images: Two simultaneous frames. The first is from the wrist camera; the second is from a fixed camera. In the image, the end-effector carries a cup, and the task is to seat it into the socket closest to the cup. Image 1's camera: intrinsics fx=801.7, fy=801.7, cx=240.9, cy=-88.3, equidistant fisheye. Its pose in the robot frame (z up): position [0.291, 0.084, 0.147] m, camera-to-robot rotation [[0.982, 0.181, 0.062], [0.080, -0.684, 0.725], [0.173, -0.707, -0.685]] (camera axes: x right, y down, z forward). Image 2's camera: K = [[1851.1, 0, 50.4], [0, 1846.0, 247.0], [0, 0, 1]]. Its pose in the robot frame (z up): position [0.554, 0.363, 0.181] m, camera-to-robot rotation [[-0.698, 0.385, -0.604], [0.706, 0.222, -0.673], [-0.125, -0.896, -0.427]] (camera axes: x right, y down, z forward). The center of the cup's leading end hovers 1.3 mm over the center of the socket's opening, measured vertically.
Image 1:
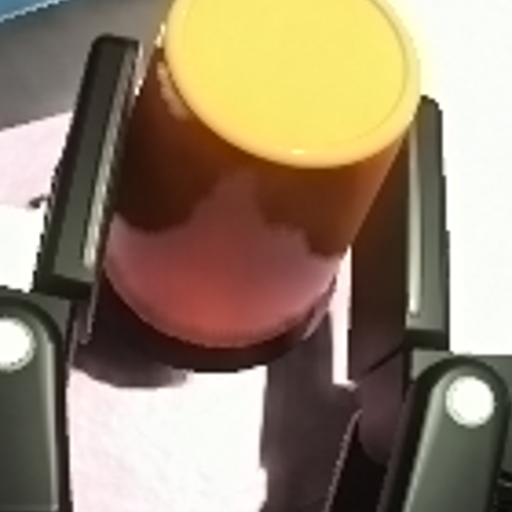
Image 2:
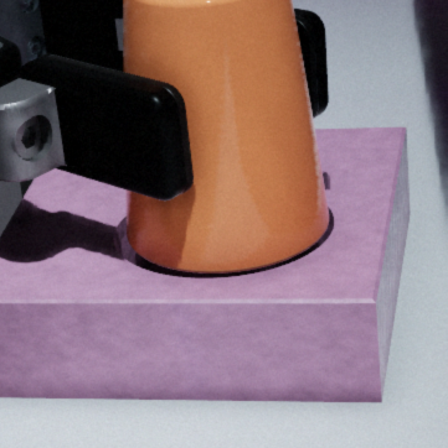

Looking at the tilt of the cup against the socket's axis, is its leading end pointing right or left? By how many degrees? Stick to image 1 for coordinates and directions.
left, 1°
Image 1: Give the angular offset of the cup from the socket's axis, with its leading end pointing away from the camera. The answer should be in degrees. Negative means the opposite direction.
-1
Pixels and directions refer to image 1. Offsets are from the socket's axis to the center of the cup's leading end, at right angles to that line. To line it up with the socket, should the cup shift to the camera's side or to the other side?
the camera's side
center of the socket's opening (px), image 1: (209, 246)
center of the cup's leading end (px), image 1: (218, 233)
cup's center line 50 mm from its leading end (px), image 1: (291, 62)
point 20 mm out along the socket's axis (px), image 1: (229, 197)
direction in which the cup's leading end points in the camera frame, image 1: [-0.19, 0.72, 0.67]
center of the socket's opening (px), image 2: (223, 227)
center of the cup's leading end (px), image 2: (227, 226)
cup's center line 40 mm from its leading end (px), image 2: (210, 39)
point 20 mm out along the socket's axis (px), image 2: (214, 136)
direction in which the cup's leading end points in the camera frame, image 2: [0.13, 0.88, 0.45]
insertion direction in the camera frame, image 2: [0.12, 0.90, 0.43]
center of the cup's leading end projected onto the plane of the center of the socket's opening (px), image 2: (228, 232)
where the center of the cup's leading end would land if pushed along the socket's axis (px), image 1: (217, 236)
